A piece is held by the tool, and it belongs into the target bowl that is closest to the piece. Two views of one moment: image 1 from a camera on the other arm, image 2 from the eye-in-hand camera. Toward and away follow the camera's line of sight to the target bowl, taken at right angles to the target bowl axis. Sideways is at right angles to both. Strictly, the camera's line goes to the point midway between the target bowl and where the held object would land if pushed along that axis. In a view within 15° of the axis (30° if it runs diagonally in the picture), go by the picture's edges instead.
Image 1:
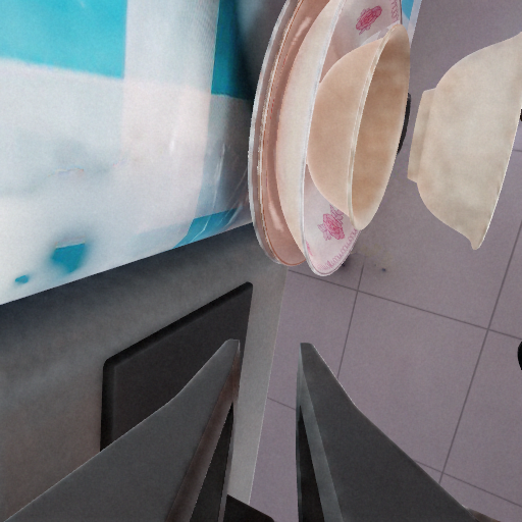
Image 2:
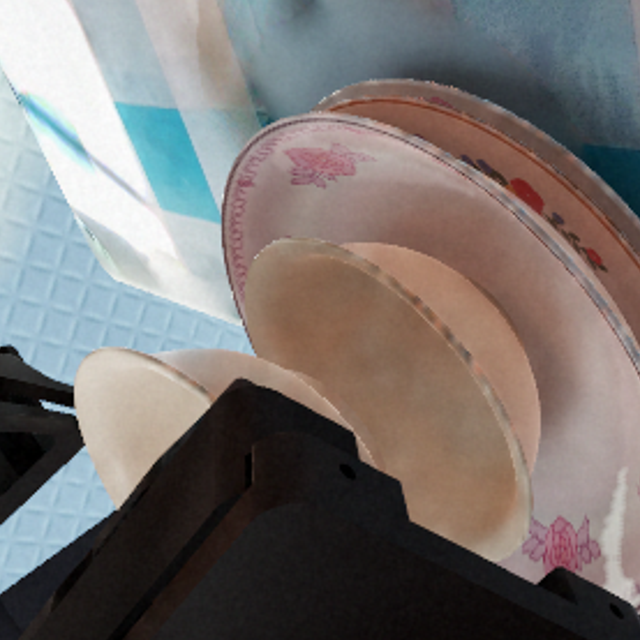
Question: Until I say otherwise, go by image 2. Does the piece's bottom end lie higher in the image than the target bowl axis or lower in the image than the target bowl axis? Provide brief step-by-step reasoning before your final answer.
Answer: Leading end at [322, 440], target bowl at [372, 406]
Gap along the axis ≈ 19.2 mm
Pushed straight in, it lands at [368, 402]
Its miss has a component of 5.6 px toward the top of the picture
Scale that way ≈ 3.37 px/mm
Offset = 5.6 / 3.37 = 1.7 mm
Final answer: higher
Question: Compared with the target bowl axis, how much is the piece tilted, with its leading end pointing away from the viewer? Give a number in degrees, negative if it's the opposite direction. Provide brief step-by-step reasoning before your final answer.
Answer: If it were straight, the piece would be seen about 67° from end-on
It's seen about 62° from end-on
Its back end leans 67 - 62 = 5° toward the viewer, so its leading end points away from the viewer
Final answer: 5
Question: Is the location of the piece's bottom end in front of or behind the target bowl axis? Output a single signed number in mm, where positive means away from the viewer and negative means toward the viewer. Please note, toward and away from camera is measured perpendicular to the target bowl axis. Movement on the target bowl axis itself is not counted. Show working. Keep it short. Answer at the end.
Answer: Image 2: leading end at [322, 440], target bowl at [372, 406]
Image 1: leading end at [416, 135], target bowl at [382, 132]
Let g be the gap along the axis, d the offset away from image 2's camera, and s the offset downward in image 2
s ≈ -1.7 mm
In image 2 it looks 17.3 mm out along the axis: 0.89 g + 0.45 d = 17.3
In image 1 it looks 18.5 mm out along the axis: 0.98 g - 0.16 d + 0.14 s = 18.5
Solving: g = 19.2 mm, d = 0.5 mm
Final answer: 0.5
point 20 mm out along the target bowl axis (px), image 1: [417, 138]
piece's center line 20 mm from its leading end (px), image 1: [453, 139]
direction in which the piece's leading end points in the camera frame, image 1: [-0.92, -0.19, 0.33]
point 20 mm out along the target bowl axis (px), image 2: [324, 446]
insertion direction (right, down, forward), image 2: [0.71, -0.53, 0.46]
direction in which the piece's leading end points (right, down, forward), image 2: [0.67, -0.51, 0.54]
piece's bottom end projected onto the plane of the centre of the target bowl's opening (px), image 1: [382, 130]
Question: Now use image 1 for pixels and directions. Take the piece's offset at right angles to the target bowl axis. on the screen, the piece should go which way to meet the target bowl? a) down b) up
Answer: a
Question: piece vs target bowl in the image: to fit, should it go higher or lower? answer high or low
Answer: low
